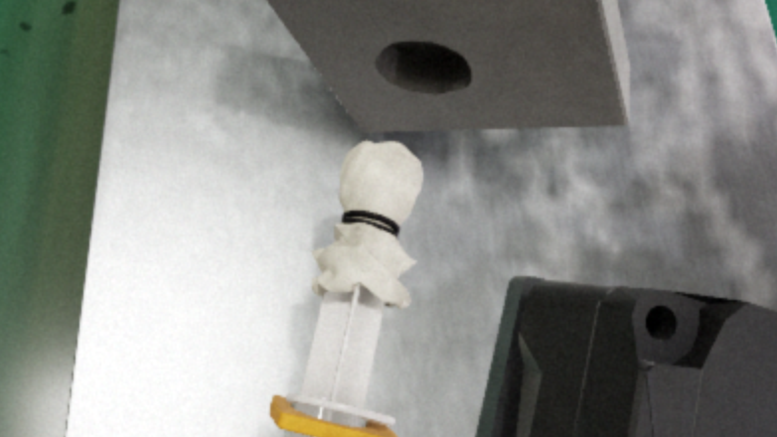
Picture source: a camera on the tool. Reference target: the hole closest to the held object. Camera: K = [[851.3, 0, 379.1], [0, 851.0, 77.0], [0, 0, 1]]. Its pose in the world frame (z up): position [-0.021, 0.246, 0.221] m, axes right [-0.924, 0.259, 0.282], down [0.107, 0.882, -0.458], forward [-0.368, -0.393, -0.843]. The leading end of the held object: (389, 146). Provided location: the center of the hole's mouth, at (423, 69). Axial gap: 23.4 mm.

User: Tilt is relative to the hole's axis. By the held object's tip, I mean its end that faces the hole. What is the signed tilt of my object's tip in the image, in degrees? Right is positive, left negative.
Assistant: 3°
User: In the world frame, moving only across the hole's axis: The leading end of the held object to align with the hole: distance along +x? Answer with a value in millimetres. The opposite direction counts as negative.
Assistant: -4.6
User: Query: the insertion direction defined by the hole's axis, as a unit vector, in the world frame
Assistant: [-0.43, -0.90, 0.00]
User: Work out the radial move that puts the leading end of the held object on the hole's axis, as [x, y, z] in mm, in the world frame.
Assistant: [-4.6, 2.2, 0.7]
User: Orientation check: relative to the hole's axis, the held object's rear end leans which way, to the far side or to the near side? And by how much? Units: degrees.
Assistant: far side, 7 deg
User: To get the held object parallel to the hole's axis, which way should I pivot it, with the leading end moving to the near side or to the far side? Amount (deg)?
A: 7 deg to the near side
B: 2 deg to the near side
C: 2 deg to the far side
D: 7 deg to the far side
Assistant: D
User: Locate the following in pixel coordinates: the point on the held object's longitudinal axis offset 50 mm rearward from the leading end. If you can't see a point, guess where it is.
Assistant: (342, 361)
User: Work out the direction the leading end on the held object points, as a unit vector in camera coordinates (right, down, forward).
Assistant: [0.21, -0.89, 0.40]
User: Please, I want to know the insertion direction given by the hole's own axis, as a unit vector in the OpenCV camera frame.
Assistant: [0.16, -0.84, 0.51]
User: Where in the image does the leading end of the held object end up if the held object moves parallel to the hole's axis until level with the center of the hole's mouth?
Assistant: (404, 64)
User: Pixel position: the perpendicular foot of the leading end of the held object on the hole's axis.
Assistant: (410, 151)
